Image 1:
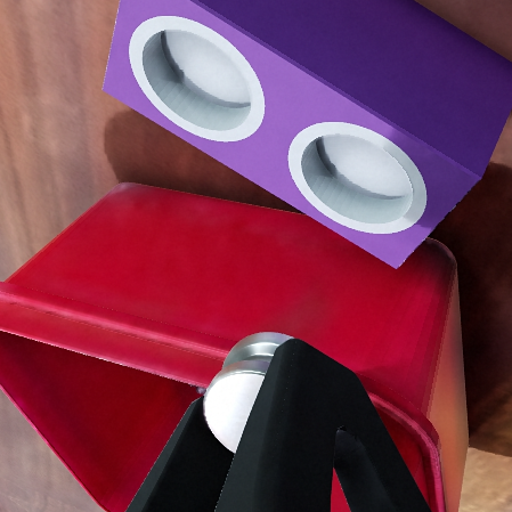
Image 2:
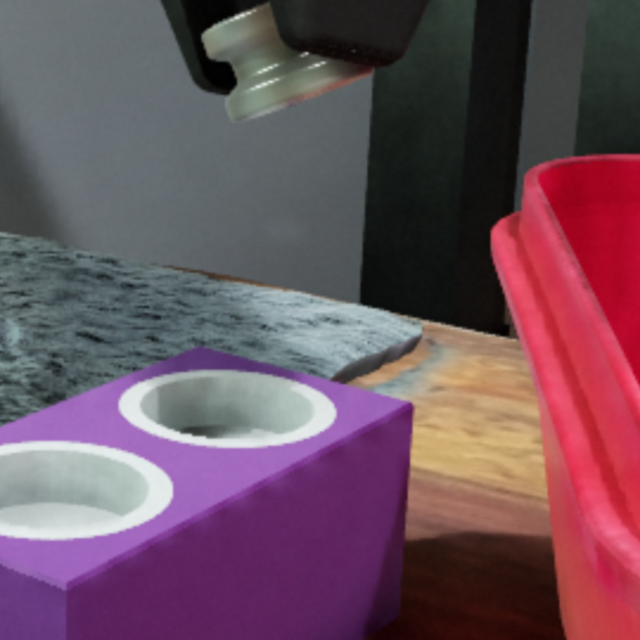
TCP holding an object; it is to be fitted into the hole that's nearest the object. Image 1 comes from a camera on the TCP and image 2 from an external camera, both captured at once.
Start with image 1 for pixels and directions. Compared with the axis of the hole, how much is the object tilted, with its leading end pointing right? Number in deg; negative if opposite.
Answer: -1
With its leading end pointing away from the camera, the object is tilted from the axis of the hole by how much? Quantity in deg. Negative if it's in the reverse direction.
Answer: 25
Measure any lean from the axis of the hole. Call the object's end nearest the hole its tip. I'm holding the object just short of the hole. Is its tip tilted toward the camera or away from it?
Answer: Away from the camera.
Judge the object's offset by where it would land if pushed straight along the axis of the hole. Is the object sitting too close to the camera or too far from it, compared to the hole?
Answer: Too far
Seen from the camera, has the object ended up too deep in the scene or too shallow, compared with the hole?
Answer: Too deep
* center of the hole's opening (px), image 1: (355, 181)
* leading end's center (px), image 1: (278, 377)
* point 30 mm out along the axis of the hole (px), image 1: (283, 312)
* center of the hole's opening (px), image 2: (227, 406)
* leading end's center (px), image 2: (302, 98)
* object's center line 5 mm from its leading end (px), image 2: (288, 56)
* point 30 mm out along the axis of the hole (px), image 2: (236, 160)
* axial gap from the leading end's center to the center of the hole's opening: 37.2 mm
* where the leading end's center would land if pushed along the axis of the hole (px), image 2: (287, 407)
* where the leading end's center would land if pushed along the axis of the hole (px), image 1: (365, 211)
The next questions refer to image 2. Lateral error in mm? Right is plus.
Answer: 7.2 mm
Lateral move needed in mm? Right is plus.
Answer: -7.2 mm
